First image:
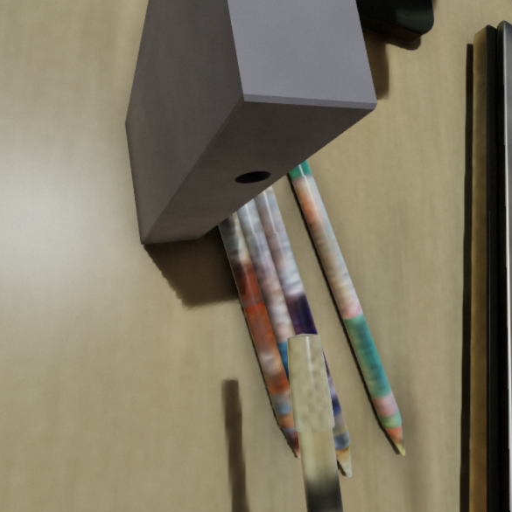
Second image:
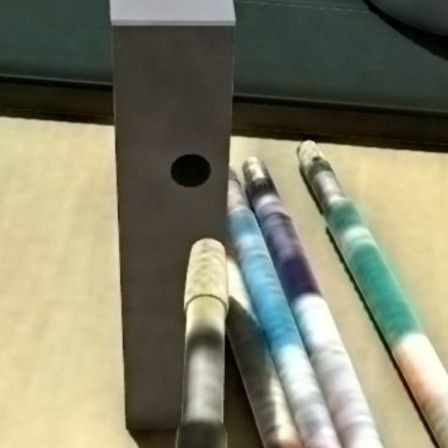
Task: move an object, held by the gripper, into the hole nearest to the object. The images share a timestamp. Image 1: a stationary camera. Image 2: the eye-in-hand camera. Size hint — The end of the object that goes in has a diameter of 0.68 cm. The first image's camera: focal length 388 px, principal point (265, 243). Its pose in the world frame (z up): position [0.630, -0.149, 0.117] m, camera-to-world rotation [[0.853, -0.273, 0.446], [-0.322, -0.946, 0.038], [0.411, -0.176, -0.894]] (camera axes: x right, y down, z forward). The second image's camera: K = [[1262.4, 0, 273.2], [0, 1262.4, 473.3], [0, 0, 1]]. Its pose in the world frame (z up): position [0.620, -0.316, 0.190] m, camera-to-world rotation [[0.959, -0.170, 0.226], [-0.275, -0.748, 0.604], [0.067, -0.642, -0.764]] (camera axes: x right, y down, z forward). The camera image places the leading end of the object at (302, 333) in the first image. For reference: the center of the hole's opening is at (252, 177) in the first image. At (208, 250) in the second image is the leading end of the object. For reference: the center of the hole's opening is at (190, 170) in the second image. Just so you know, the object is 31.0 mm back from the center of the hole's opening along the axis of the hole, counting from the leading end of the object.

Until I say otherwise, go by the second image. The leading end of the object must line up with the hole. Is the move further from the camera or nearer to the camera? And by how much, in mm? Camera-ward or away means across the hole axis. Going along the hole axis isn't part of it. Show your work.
The second image: leading end at (208, 250), hole at (190, 170)
The first image: leading end at (302, 333), hole at (252, 177)
Let g be the gap along the axis, d the offset away from the second image's camera, and s the offset to the right in the second image
s ≈ 1.7 mm
In the second image it looks 12.7 mm out along the axis: 0.6 g + 0.8 d = 12.7
In the first image it looks 27.9 mm out along the axis: 0.96 g + 0.27 d + 0.1 s = 27.9
Solving: g = 30.9 mm, d = -7.3 mm
Final answer: 7.3 mm further
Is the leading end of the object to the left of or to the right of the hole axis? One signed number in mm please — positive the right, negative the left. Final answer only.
1.7
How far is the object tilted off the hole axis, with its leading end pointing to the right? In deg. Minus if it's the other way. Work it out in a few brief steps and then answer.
Leading end at (208, 250)
30 mm back along its center line: (203, 375)
If it were straight, that would be at (221, 385)
The difference has a component of 17.0 px to the left
At about 6.88 px/mm, that's 17.0 / 6.88 = 2.5 mm
Its rear end leans asin(2.5 / 30) = 5° that way, so its leading end points to the right
Final answer: 5
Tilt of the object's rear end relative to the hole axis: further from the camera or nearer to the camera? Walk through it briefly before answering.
Leading end at (208, 250)
30 mm back along its center line: (203, 375)
If it were straight, that would be at (221, 385)
The difference has a component of 10.0 px nearer to the camera
At about 4.78 px/mm, that's 10.0 / 4.78 = 2.1 mm
Its rear end leans asin(2.1 / 30) = 4° that way, so its leading end points further from the camera
Final answer: nearer
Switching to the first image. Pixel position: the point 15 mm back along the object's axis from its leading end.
(314, 425)
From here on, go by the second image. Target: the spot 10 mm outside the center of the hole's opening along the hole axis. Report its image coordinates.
(194, 205)
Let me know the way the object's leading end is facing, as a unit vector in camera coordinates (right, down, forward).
[-0.01, -0.73, 0.69]
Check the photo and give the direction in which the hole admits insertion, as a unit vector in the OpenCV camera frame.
[-0.10, -0.77, 0.63]
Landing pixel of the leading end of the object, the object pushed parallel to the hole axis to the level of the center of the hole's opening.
(196, 136)
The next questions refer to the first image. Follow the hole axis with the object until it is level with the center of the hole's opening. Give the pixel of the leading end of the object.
(272, 164)
